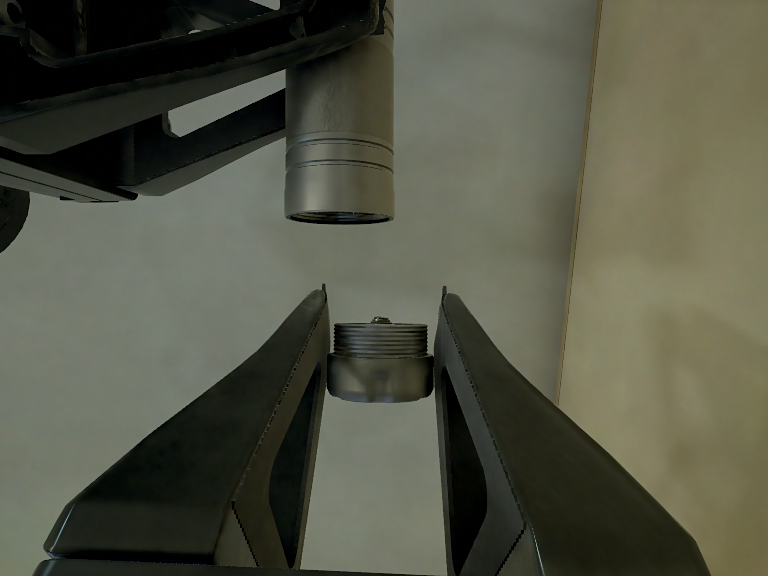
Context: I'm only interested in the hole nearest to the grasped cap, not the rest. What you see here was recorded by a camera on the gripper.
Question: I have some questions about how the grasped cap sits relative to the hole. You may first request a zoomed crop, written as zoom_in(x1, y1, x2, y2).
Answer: zoom_in(240, 170, 580, 510)
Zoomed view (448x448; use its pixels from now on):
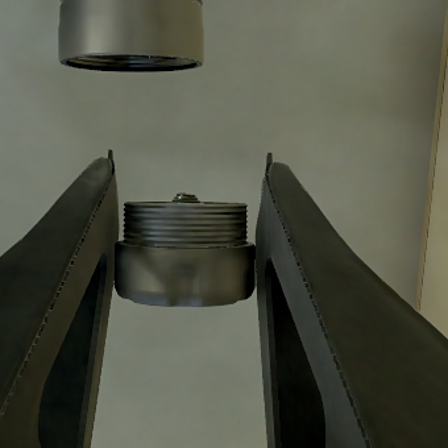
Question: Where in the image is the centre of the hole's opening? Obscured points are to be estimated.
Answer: (132, 64)
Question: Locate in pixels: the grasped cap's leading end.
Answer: (185, 192)
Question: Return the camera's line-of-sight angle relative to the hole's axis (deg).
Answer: 82.9
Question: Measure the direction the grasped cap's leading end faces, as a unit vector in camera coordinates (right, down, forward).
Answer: [0.01, -1.00, 0.06]
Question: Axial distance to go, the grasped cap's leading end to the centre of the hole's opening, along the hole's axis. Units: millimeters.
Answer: 24 mm
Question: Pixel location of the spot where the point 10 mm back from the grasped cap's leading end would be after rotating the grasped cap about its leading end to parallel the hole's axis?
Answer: (185, 244)
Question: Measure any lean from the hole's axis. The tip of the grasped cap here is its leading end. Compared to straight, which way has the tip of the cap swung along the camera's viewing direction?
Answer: Away from the camera
